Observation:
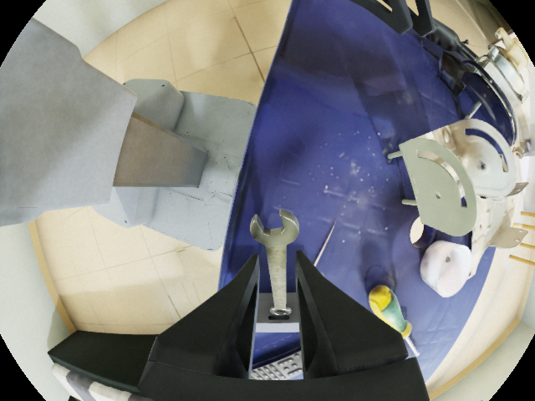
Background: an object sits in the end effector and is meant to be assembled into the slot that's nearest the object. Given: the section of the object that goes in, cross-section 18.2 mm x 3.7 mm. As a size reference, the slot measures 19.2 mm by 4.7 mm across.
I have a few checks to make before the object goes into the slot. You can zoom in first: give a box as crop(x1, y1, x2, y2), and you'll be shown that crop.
crop(230, 250, 330, 350)
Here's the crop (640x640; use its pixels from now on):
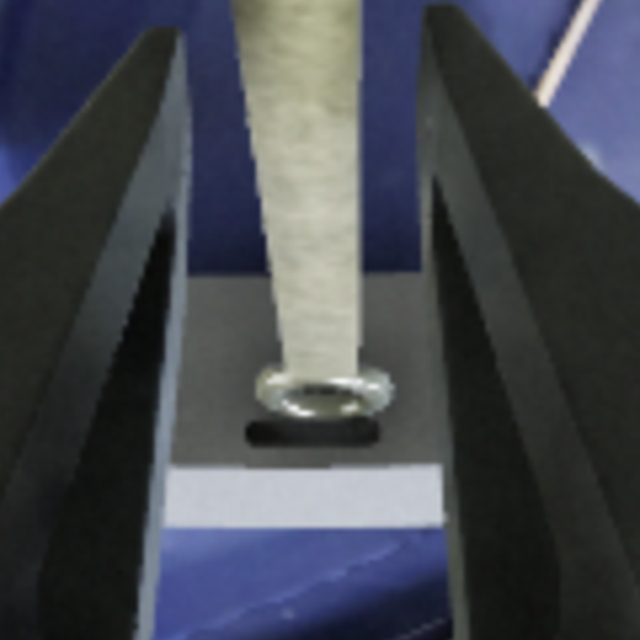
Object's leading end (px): [325, 411]
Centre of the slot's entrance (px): [312, 433]
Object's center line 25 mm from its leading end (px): [320, 346]
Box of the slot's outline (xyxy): [244, 418, 381, 447]
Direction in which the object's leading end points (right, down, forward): [0.08, 0.78, 0.62]
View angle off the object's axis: 20 degrees
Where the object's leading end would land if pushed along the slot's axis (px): [325, 419]
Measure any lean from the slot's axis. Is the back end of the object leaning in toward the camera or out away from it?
toward
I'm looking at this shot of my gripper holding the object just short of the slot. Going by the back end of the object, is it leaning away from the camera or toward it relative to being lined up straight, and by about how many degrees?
Toward the camera, 10°
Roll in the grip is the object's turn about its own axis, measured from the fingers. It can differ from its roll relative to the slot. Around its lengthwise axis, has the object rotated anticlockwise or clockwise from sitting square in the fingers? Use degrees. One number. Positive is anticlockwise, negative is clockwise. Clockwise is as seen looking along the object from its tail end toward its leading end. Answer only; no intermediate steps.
-3
